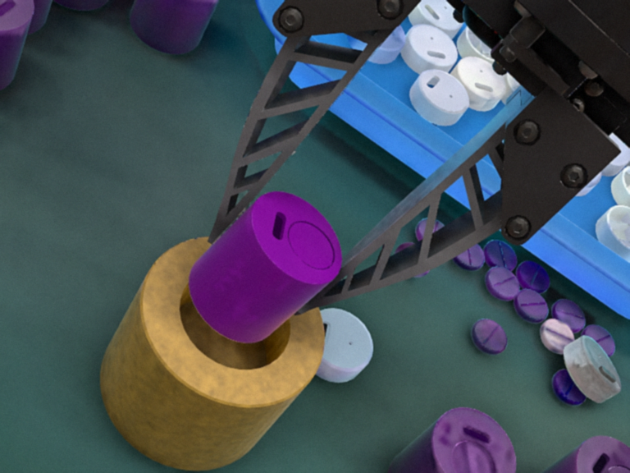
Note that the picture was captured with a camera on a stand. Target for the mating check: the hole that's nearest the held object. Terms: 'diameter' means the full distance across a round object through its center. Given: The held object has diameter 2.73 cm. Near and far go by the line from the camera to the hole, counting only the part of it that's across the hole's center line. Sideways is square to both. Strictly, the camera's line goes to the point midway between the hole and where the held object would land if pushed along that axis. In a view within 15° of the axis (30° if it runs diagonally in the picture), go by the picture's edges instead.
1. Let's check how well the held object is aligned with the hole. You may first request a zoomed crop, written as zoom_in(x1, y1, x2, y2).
zoom_in(110, 190, 350, 430)
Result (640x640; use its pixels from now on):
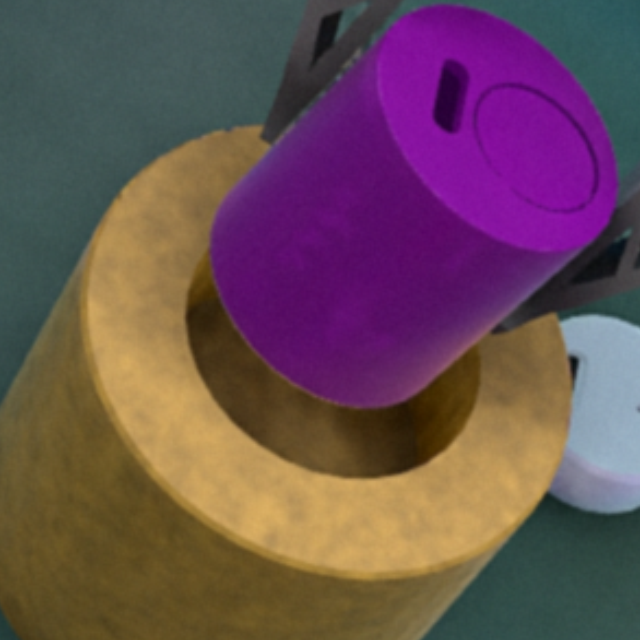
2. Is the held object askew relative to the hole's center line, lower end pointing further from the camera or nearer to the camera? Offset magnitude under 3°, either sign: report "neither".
nearer
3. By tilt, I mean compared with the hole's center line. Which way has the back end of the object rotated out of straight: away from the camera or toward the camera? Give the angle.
Away from the camera, 9°
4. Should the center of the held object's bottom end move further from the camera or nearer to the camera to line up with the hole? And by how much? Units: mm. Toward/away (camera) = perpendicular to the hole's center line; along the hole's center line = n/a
nearer, 1 mm
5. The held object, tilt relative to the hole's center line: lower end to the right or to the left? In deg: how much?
left, 9°
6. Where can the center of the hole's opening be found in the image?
(335, 338)
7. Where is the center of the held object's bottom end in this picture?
(327, 287)
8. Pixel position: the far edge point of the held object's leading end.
(377, 209)
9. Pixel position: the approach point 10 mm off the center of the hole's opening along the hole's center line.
(370, 288)
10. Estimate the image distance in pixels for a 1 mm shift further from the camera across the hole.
8.0
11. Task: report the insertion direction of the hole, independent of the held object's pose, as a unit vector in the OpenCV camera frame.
[-0.40, 0.55, 0.74]
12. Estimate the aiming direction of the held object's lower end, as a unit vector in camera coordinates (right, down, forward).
[-0.58, 0.54, 0.61]
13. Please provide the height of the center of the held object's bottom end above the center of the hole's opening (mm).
5 mm
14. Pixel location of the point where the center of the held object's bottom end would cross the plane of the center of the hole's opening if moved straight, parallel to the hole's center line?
(309, 315)
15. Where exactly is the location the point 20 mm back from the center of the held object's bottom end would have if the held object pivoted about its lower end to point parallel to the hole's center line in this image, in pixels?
(400, 180)
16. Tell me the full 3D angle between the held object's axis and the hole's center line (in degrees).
13°
